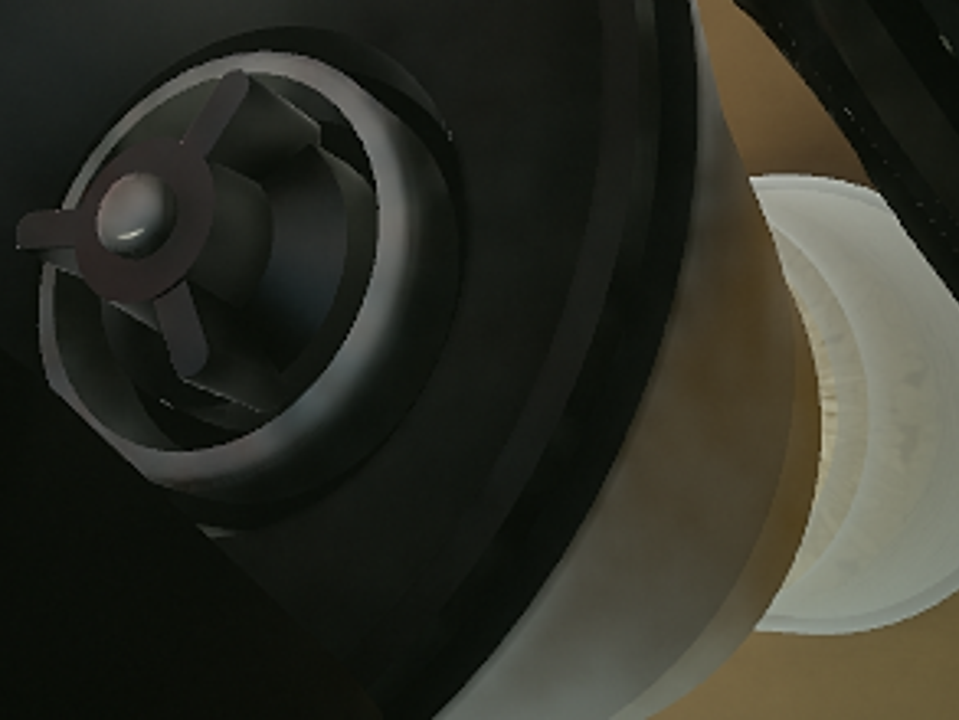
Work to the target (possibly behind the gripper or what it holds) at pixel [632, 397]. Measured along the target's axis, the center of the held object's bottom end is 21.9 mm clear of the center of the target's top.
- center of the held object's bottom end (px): (511,417)
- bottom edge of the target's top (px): (648,634)
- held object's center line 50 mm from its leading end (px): (116,204)
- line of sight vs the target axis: 16°
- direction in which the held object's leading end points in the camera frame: [0.53, 0.39, 0.75]
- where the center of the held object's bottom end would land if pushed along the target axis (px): (595,414)
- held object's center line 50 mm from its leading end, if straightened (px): (146,430)
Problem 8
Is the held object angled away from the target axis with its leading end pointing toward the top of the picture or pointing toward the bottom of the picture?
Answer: down
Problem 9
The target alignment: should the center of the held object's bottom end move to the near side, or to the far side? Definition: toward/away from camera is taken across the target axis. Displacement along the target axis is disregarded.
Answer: near side
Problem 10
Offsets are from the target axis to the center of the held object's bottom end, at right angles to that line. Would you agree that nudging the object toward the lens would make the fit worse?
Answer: No
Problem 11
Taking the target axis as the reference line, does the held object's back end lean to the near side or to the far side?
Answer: far side
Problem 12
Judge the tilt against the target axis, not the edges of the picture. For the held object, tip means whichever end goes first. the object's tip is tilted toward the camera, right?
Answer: yes
